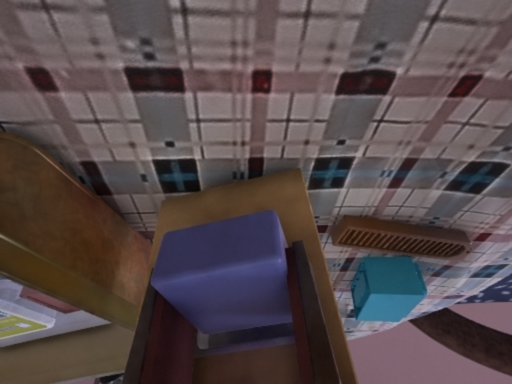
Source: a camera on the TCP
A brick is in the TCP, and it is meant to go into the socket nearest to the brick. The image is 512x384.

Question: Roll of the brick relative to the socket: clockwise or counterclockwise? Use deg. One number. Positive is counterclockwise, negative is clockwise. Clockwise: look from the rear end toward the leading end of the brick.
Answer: -1

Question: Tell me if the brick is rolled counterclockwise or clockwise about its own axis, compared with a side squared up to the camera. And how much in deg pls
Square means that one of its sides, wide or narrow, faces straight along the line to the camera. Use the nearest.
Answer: clockwise, 29°

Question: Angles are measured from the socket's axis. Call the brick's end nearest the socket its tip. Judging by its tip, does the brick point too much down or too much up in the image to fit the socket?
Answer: down
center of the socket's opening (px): (251,306)
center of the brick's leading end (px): (251,303)
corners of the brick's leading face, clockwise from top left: (207,288), (296,272), (304,321), (202,336)
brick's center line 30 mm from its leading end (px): (225,261)
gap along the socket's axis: 2 mm
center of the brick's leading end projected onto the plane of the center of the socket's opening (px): (252,305)
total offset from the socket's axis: 1 mm
